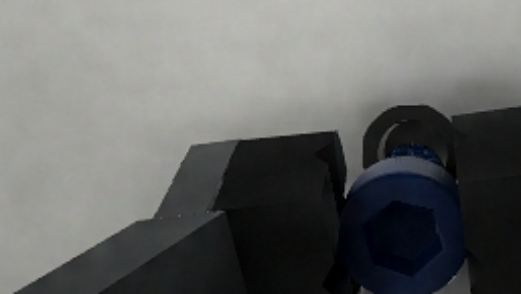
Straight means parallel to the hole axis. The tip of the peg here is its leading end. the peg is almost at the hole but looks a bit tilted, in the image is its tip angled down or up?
its tip is angled up.
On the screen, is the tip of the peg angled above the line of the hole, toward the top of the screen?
Yes
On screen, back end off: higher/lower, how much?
Lower, 8.7°
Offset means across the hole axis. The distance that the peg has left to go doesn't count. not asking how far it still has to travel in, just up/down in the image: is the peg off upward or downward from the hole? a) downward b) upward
a
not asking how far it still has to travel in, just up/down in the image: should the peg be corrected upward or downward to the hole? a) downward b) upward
b
